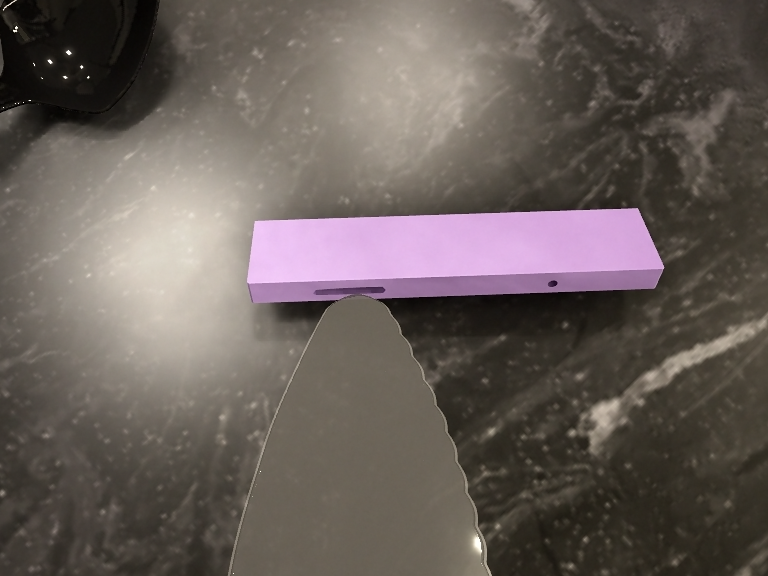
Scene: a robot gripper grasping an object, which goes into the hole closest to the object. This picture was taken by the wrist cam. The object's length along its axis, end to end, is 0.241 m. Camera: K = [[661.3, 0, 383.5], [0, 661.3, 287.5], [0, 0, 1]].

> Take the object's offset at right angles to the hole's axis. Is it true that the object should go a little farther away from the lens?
Yes
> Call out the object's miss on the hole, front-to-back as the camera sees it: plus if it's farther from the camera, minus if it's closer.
-9 mm
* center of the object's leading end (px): (356, 293)
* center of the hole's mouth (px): (349, 291)
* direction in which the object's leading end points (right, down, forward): [-0.04, -0.75, 0.66]
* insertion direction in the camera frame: [-0.04, -0.74, 0.67]
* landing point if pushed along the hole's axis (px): (356, 273)
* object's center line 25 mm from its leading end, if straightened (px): (357, 358)
